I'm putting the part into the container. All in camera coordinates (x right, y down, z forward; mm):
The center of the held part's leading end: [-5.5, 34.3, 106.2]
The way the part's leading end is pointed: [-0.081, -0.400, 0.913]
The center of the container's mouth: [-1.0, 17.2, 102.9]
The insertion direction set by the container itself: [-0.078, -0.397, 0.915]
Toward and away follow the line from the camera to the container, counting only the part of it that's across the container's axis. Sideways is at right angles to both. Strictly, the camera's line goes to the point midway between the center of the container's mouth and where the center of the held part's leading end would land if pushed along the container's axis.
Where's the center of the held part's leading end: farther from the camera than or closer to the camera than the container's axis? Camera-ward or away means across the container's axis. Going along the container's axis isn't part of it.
farther

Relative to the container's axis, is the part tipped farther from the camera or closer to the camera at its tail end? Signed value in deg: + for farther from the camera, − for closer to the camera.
0.2

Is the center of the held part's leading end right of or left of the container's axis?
left
